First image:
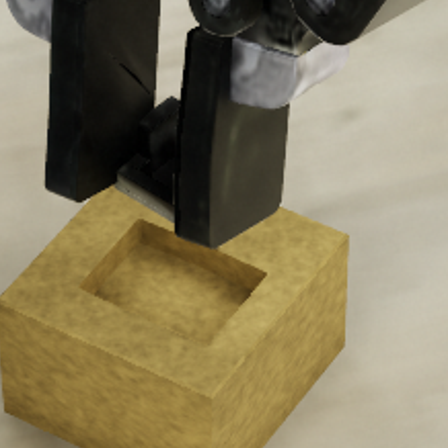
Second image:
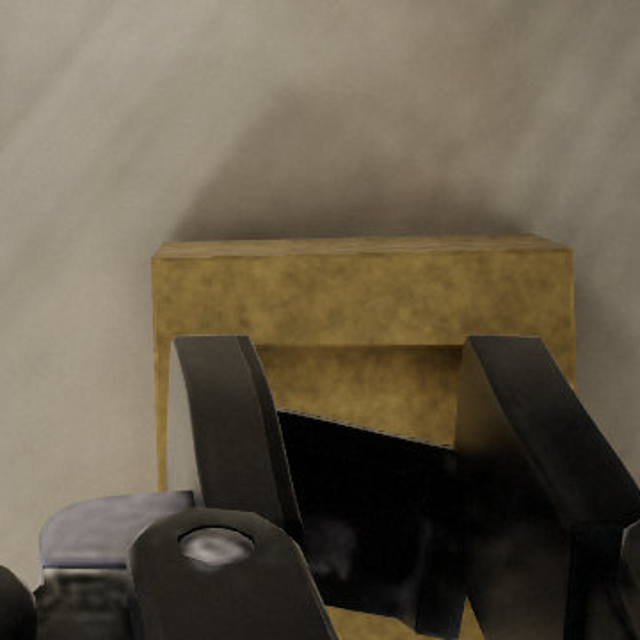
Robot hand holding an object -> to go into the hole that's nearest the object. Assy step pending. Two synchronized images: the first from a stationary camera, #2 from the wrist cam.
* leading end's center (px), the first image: [194, 189]
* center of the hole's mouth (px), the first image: [172, 280]
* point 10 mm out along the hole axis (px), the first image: [171, 239]
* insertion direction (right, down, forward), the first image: [0.05, 0.71, 0.70]
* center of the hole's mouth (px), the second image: [348, 442]
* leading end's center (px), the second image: [329, 510]
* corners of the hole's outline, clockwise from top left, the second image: [218, 346], [474, 341], [480, 539], [224, 542]
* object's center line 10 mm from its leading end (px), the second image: [349, 531]
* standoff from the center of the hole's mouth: 21 mm
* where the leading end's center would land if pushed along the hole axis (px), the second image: [320, 469]
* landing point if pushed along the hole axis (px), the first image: [195, 277]
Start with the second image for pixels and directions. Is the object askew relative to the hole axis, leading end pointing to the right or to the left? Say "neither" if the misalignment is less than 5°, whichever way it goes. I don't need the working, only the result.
left
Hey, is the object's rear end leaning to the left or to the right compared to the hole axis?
right
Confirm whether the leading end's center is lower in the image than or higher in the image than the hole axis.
lower
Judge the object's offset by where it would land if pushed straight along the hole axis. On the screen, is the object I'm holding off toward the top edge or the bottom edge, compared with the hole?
bottom
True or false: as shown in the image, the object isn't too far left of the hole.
False
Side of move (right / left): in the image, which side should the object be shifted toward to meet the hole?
Right
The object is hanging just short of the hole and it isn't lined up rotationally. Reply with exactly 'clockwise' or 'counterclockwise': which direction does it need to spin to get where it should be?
counterclockwise
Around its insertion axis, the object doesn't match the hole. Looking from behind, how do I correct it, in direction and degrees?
Counter-clockwise by 13.4°
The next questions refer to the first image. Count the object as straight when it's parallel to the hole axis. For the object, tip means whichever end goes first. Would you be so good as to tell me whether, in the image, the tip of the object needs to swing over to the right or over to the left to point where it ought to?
It needs to swing 6.7° over to the left.
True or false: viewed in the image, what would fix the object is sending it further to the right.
False
